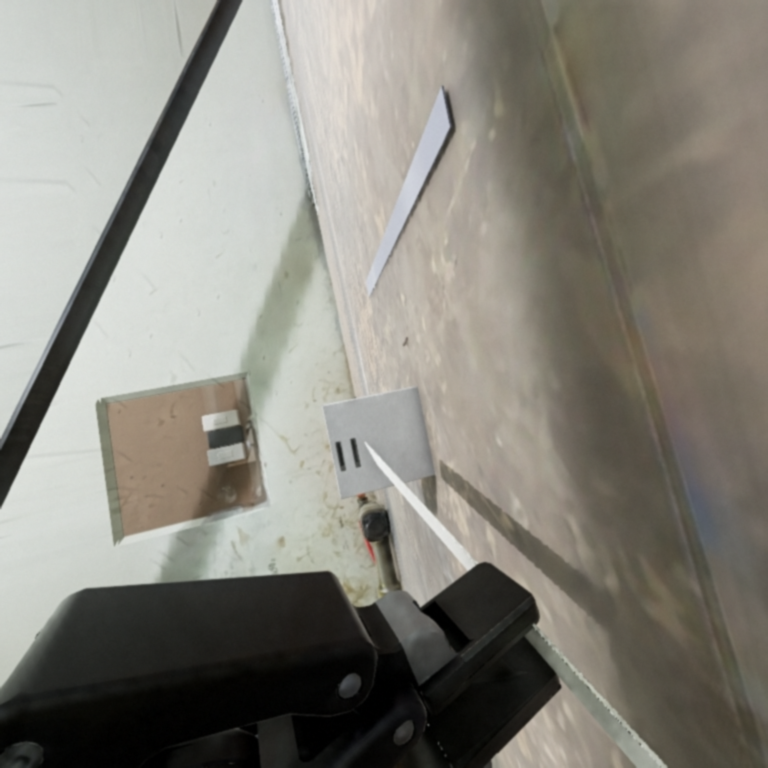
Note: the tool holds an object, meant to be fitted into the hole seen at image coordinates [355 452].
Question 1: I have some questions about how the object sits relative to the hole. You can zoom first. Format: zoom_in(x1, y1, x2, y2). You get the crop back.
zoom_in(330, 400, 430, 500)
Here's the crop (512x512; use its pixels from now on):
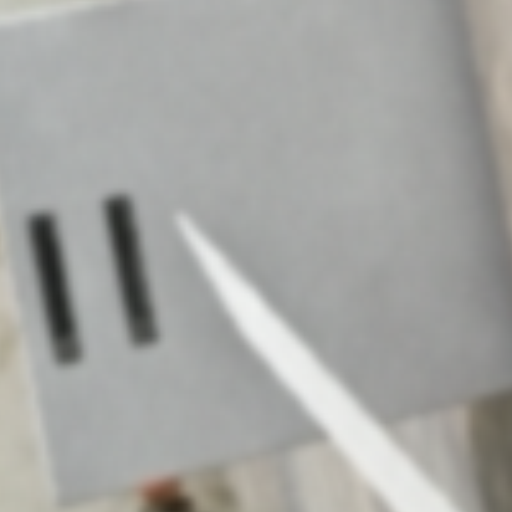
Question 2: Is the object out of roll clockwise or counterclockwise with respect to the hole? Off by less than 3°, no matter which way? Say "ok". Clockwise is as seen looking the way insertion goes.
counterclockwise
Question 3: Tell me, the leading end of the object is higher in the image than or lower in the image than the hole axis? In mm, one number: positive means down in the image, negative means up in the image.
-3.5
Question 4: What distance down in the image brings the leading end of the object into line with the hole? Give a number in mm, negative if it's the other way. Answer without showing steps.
3.5
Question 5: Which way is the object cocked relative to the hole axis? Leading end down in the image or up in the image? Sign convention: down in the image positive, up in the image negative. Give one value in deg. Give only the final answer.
-9
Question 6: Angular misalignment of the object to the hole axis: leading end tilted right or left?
left
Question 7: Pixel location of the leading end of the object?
(211, 271)
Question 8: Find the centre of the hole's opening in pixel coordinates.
(131, 270)
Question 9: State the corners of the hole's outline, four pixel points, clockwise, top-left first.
(102, 199), (129, 193), (159, 342), (132, 348)
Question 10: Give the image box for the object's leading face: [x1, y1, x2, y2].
[175, 212, 246, 329]
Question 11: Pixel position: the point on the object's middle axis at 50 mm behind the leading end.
(321, 395)
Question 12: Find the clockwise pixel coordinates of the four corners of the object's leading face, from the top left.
(175, 216), (181, 212), (246, 325), (240, 329)
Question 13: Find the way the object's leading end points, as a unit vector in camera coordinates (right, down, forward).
[-0.30, -0.11, 0.95]
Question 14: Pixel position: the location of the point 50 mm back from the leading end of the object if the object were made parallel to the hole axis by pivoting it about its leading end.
(274, 334)
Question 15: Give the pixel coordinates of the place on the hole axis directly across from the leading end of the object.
(150, 297)
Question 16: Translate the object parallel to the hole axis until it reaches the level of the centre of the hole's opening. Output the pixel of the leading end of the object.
(186, 247)
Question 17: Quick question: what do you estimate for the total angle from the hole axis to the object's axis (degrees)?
11°
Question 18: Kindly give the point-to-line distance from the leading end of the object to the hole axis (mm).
9.7 mm
